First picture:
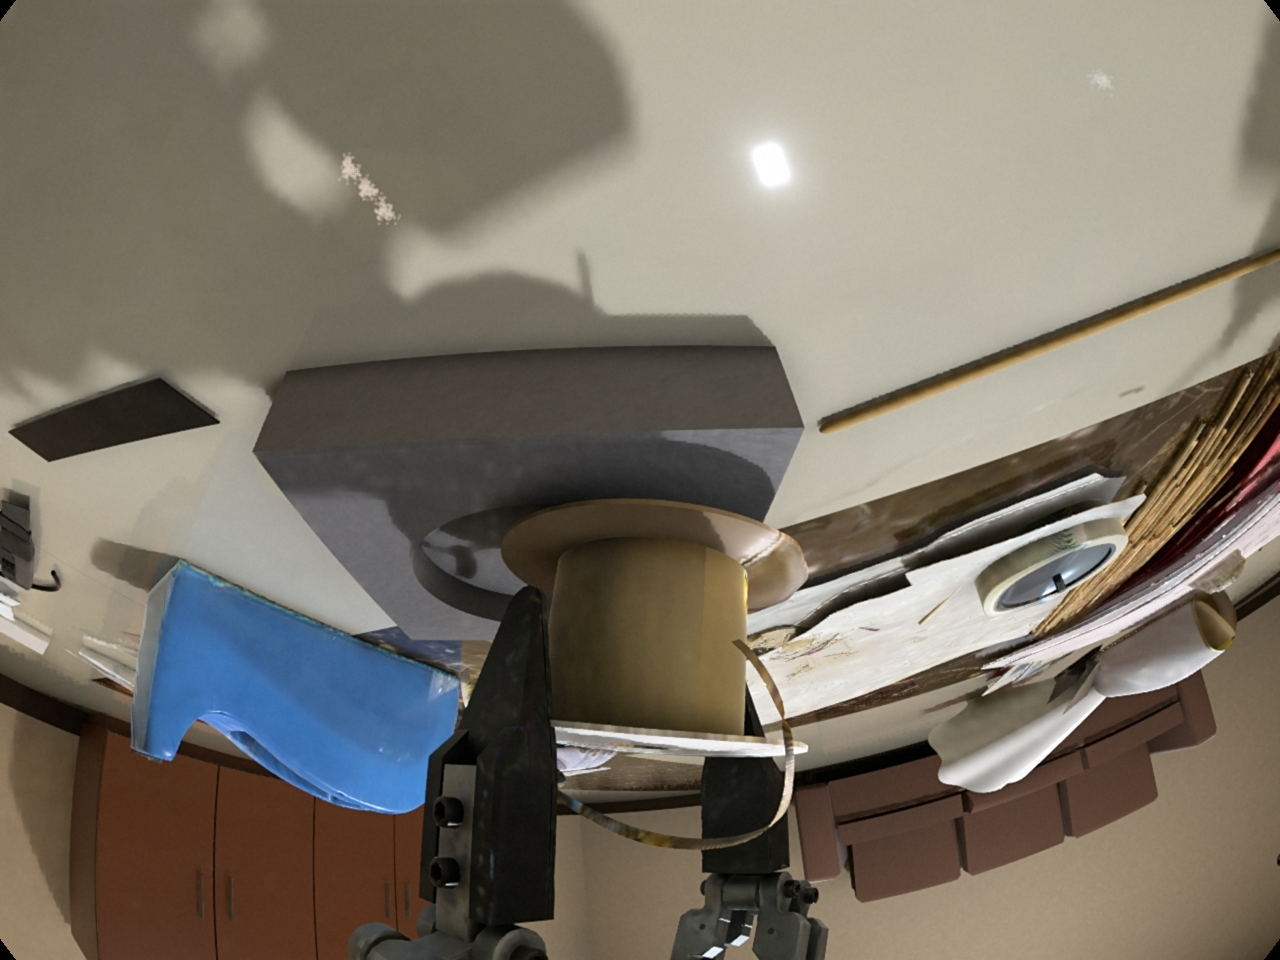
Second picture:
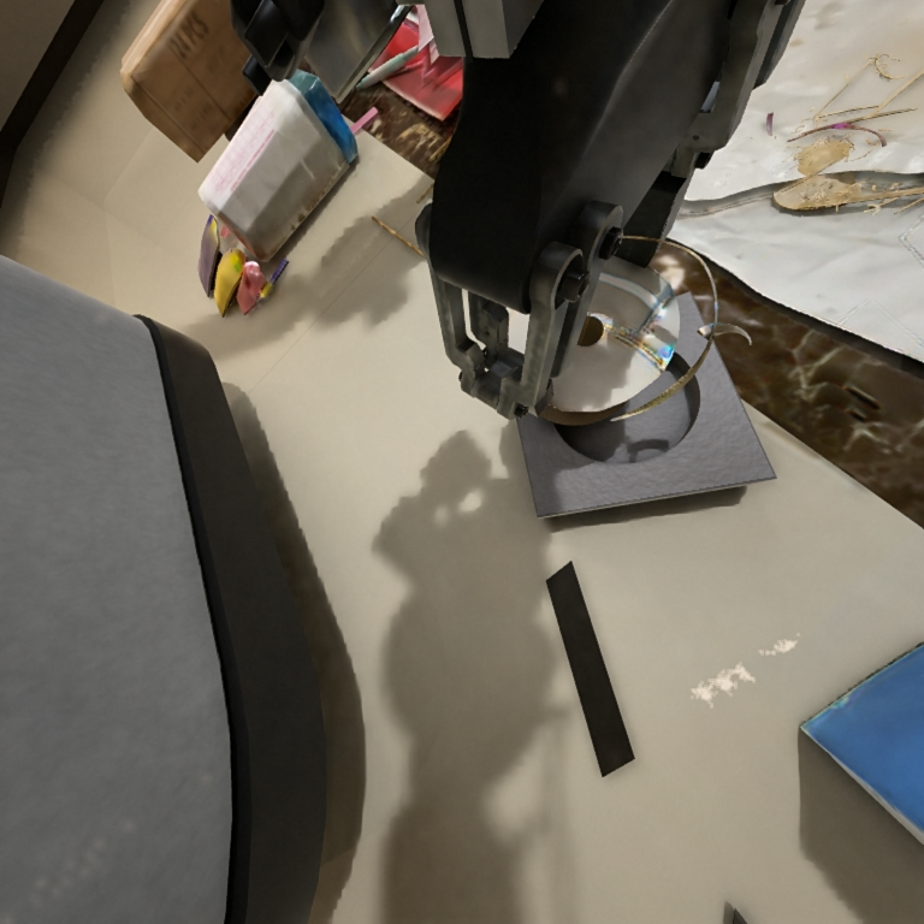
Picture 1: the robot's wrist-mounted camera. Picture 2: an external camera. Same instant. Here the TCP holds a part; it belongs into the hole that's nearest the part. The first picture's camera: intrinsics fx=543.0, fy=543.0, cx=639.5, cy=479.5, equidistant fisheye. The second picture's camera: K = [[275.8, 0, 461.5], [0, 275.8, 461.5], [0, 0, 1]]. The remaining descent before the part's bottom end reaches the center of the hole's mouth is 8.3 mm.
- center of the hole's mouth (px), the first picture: [554, 579]
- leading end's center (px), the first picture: [654, 573]
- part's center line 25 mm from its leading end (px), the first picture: [646, 671]
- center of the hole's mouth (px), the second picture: [618, 399]
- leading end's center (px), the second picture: [575, 365]
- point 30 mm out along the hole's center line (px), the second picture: [627, 375]
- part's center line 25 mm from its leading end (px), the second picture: [581, 347]
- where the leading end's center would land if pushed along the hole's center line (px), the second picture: [575, 371]
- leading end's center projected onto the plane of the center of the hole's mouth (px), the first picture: [651, 544]

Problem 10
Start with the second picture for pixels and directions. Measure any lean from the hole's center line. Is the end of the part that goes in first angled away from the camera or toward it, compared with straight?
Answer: away

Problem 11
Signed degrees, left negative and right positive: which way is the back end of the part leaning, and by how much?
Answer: +8°

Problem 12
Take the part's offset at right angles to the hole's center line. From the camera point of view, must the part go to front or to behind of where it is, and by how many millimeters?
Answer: To front, 18 mm

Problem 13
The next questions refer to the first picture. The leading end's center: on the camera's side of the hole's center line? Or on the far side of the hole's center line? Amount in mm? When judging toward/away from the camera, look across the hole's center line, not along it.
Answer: 18 mm to the camera's side

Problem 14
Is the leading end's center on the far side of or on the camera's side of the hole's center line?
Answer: camera's side

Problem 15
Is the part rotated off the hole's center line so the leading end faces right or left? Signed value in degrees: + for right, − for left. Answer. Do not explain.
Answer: +10

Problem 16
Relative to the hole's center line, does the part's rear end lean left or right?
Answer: left
